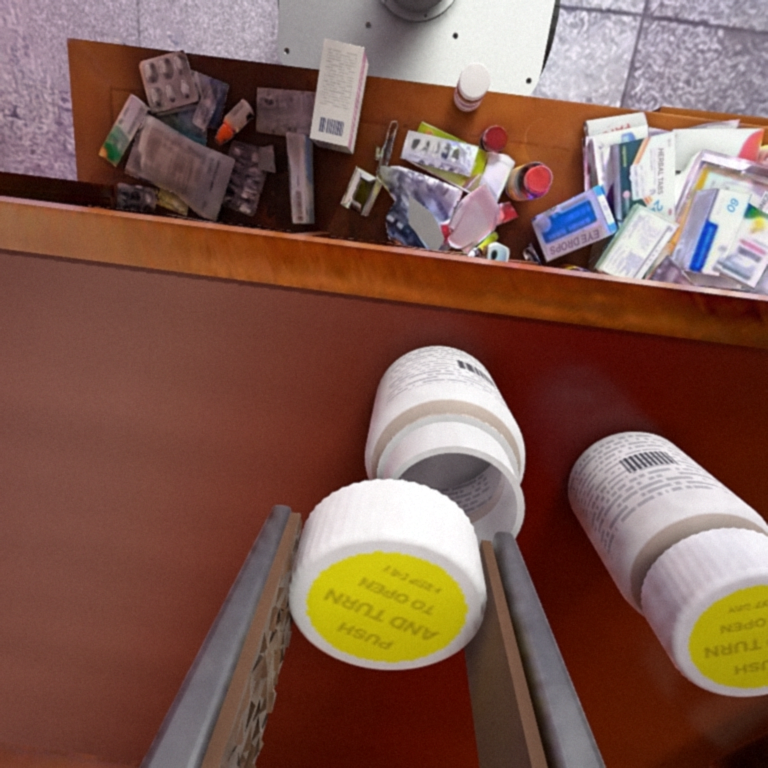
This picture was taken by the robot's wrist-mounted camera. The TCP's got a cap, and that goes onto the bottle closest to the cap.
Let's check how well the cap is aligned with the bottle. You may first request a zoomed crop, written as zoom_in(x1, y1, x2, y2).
zoom_in(280, 260, 710, 690)
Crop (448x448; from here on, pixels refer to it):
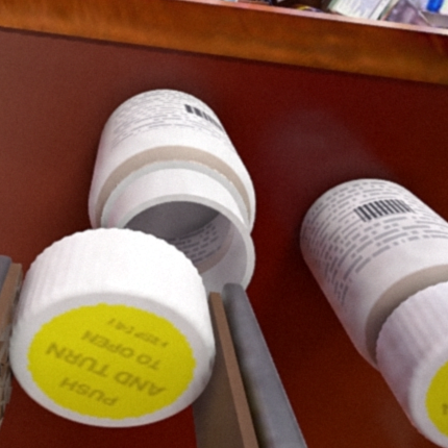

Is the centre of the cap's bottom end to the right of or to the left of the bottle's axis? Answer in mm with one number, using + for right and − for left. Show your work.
Leading end at [113, 301], bottle at [178, 261]
Gap along the axis ≈ 4.7 mm
Pushed straight on, it lands at [114, 287]
Its miss has a component of 65.8 px left
Scale that way ≈ 4.76 px/mm
Offset = 65.8 / 4.76 = 13.8 mm
Answer: -13.8

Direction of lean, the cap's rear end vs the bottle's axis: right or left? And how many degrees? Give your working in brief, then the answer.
Leading end at [113, 301]
10 mm back along its center line: [111, 342]
If it were straight, that would be at [111, 336]
The difference has a component of 0.0 px right
At about 5.37 px/mm, that's 0.0 / 5.37 = 0.0 mm
Its rear end leans asin(0.0 / 10) = 0° that way
Answer: 0°

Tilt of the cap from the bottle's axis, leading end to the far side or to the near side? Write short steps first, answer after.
If it were straight, the cap would be seen about 37° from end-on
It's seen about 46° from end-on
Its rear end leans 46 - 37 = 9° to the far side, so its leading end points to the near side
Answer: near side

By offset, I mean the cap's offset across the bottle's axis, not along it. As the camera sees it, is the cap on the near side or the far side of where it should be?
the far side

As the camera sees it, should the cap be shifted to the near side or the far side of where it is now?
the near side

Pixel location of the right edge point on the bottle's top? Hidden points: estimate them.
[255, 260]

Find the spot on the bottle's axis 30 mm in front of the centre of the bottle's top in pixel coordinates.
[196, 374]
